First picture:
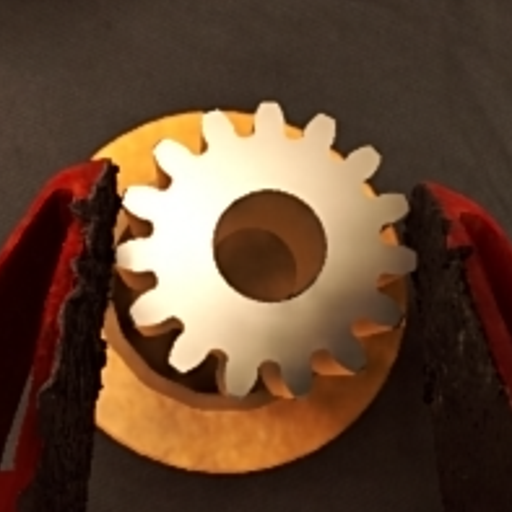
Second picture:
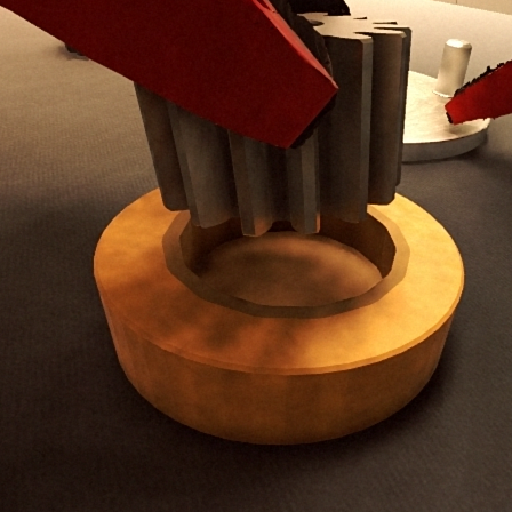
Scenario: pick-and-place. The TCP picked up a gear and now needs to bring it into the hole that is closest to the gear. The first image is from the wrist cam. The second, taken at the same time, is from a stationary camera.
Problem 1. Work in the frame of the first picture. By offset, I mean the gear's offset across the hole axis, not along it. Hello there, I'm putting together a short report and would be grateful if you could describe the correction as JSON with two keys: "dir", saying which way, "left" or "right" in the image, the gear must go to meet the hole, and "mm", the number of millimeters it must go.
{"dir": "left", "mm": 3.1}
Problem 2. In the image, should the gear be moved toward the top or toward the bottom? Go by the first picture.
Top
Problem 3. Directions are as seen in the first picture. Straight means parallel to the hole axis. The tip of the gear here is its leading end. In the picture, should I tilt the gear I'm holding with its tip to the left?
Yes
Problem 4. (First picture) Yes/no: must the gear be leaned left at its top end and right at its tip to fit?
no
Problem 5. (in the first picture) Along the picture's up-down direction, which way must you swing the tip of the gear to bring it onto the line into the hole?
Downward
